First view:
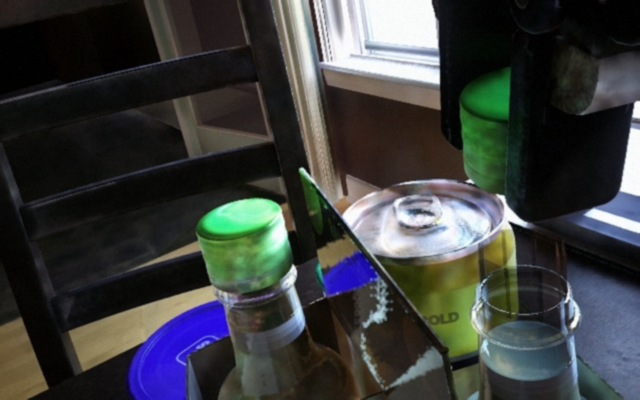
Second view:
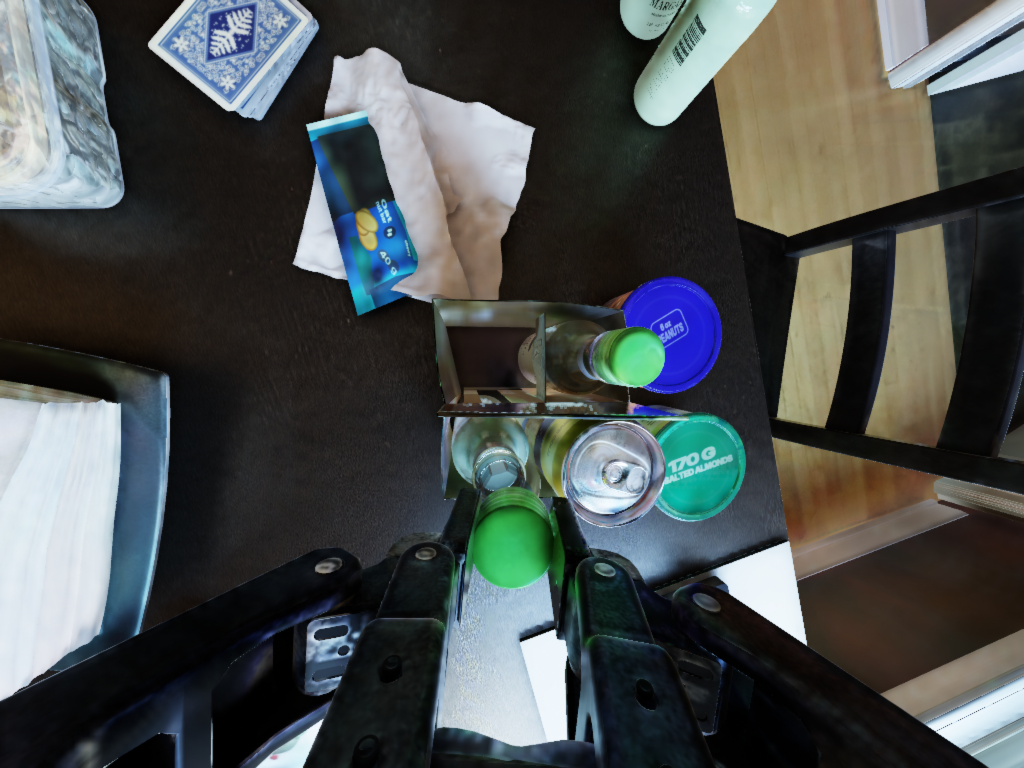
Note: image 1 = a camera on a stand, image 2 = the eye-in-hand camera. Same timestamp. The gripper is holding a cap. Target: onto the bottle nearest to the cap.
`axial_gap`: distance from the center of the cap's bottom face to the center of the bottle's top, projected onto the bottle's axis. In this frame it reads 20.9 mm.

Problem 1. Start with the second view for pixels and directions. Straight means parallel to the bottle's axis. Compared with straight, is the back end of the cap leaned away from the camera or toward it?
Toward the camera

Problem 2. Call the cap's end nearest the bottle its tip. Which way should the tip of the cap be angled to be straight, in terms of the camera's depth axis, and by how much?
Toward the camera, 7°

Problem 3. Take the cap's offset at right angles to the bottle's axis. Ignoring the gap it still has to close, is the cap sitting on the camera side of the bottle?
No

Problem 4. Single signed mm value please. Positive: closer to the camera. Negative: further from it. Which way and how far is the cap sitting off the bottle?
-2

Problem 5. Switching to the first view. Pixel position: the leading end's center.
(524, 163)

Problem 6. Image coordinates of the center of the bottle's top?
(520, 248)

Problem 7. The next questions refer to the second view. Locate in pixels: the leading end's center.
(512, 522)

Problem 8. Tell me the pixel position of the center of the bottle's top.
(504, 492)

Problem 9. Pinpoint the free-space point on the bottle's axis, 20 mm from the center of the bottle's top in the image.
(511, 515)

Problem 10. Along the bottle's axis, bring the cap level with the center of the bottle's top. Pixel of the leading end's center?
(505, 497)

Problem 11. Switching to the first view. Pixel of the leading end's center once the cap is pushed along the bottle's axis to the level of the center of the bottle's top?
(528, 245)

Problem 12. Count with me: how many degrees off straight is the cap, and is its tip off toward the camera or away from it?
10 degrees, away from the camera.

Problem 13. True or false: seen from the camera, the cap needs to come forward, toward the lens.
True

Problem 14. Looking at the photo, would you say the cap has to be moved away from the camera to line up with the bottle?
No
